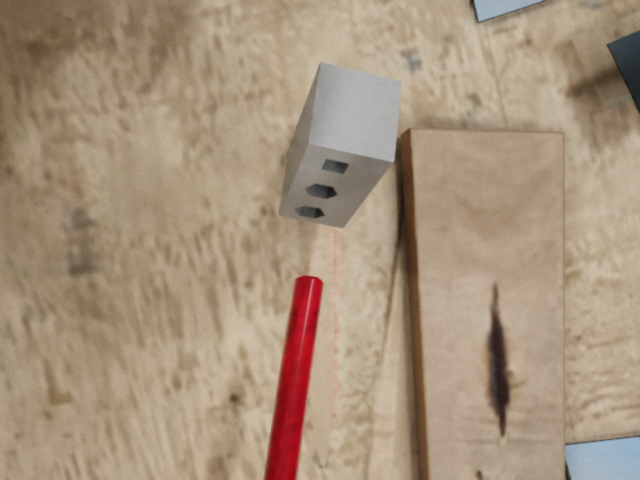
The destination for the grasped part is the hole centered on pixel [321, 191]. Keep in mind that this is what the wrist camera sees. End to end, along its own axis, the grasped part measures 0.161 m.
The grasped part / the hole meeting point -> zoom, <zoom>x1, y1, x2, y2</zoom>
<zoom>130, 110, 500, 480</zoom>
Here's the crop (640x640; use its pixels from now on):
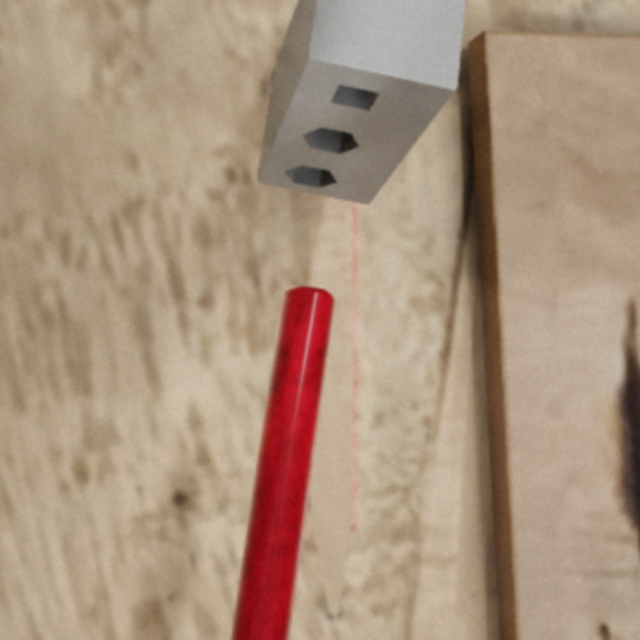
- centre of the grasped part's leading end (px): (309, 290)
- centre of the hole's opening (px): (330, 141)
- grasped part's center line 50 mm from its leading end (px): (267, 579)
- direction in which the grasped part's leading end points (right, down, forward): [0.14, -0.96, 0.24]
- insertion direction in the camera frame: [0.12, -0.93, 0.34]
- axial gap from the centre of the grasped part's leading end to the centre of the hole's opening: 34 mm
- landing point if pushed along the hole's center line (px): (333, 120)
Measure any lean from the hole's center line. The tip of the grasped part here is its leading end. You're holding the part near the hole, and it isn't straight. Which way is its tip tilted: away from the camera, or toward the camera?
toward
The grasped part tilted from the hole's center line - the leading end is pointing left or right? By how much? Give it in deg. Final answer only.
right, 1 deg
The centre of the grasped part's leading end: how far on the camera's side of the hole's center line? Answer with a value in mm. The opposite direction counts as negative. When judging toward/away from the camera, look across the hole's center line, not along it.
+9
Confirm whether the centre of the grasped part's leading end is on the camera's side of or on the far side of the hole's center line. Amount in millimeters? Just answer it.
camera's side, 9 mm
